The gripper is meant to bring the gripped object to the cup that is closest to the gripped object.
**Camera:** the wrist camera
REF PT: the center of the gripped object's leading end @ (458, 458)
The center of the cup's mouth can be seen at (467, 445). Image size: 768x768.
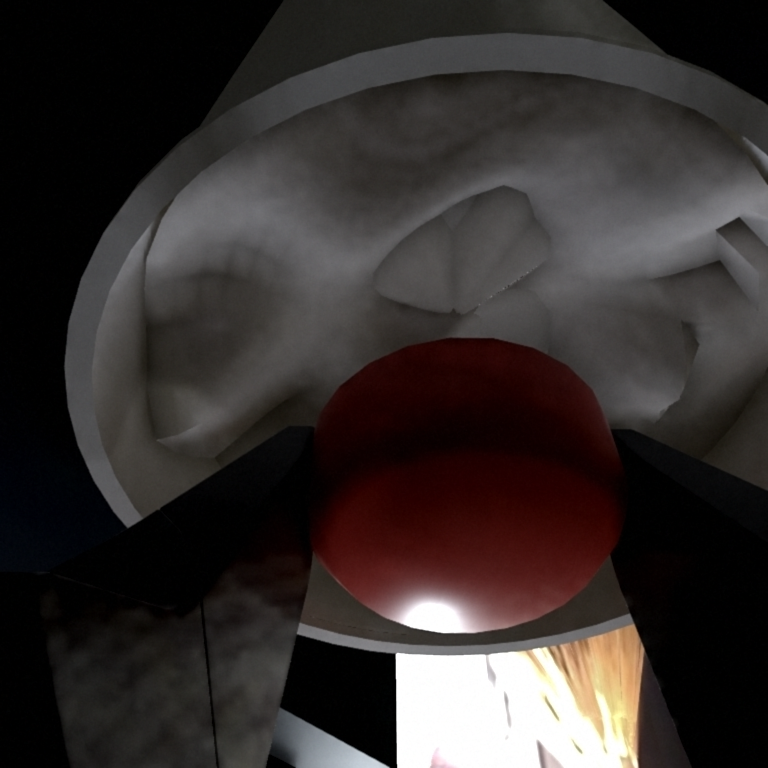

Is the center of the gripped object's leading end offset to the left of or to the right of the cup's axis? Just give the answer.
left
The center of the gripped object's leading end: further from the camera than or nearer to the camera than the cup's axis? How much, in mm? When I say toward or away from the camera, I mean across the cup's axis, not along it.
0 mm
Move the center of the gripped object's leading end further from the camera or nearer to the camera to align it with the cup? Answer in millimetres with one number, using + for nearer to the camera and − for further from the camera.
0
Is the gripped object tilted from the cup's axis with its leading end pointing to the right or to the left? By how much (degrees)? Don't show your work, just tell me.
0°
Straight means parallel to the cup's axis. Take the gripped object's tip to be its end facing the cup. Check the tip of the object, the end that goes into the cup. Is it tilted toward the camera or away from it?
Away from it
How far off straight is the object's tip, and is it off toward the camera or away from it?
2°, away from the camera
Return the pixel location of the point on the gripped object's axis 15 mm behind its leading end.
(467, 540)
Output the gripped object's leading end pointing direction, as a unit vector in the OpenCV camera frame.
[0.00, -0.62, 0.78]
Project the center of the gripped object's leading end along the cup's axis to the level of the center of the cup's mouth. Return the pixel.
(457, 447)
